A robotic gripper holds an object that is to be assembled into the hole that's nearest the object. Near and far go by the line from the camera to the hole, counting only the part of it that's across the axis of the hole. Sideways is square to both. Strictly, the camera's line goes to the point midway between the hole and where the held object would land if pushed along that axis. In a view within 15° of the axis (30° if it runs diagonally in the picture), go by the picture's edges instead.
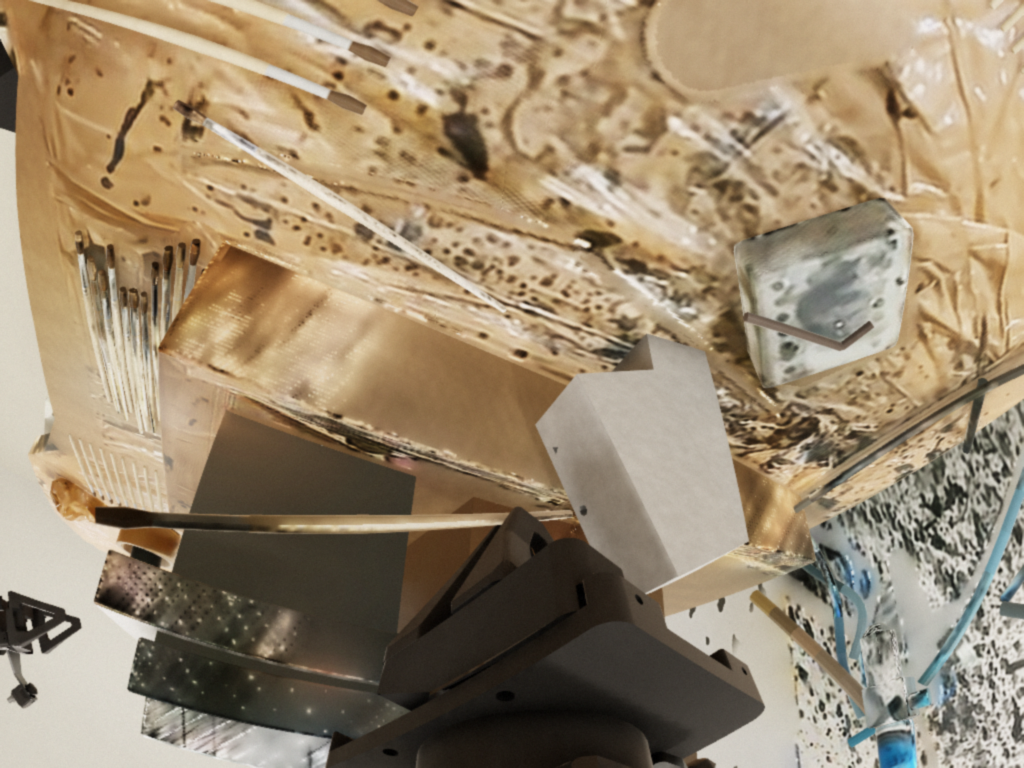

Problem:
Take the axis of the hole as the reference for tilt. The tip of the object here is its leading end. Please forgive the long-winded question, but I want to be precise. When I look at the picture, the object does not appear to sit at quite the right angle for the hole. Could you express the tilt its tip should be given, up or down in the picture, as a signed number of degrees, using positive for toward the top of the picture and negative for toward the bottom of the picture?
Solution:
+6°

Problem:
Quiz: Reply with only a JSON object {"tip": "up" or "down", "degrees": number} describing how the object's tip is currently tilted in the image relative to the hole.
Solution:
{"tip": "down", "degrees": 6}

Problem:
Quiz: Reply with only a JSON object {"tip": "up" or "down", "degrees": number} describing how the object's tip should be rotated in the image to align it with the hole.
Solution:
{"tip": "up", "degrees": 6}

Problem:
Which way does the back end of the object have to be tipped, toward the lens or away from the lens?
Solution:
Away from the lens
